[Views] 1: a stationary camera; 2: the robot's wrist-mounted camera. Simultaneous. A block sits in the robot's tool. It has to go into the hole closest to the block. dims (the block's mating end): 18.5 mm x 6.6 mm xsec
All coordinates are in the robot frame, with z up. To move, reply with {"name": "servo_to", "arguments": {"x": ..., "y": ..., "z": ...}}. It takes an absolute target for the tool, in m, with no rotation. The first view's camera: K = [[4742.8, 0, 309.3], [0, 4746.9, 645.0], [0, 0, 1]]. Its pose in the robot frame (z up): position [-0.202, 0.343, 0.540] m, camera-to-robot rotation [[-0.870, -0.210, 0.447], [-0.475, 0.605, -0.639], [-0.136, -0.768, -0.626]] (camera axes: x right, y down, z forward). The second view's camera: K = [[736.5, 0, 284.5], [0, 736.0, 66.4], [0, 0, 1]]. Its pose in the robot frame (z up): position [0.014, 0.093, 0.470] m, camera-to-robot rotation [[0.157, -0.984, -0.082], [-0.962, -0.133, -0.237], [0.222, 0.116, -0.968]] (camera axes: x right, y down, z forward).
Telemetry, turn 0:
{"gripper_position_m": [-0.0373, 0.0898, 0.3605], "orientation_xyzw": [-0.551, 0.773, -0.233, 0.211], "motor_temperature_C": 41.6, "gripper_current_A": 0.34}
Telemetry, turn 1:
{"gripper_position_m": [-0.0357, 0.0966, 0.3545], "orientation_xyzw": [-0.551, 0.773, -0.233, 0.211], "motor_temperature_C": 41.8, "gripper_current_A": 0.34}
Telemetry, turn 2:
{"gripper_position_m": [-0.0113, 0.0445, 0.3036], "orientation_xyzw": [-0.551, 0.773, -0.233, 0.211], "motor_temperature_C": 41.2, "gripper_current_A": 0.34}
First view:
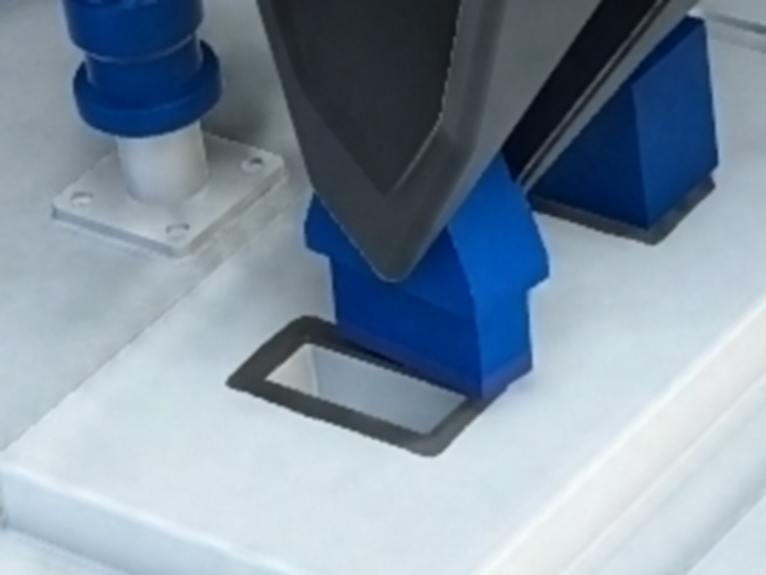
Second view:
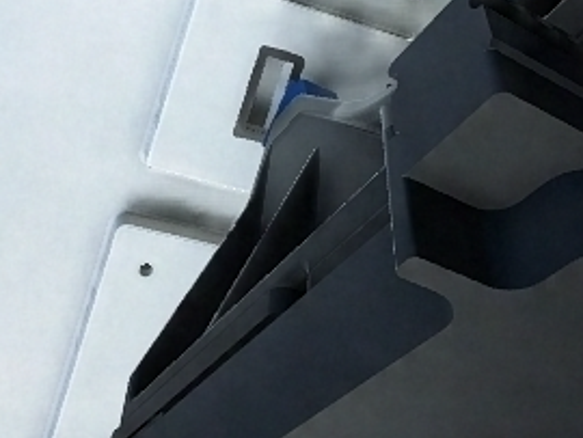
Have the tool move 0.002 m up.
{"name": "servo_to", "arguments": {"x": -0.0113, "y": 0.0445, "z": 0.3056}}
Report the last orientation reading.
[-0.551, 0.773, -0.233, 0.211]
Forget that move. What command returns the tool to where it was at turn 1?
{"name": "servo_to", "arguments": {"x": -0.0357, "y": 0.0966, "z": 0.3545}}
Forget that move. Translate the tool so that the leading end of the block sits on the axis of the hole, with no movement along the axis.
{"name": "servo_to", "arguments": {"x": -0.0067, "y": 0.0497, "z": 0.3036}}
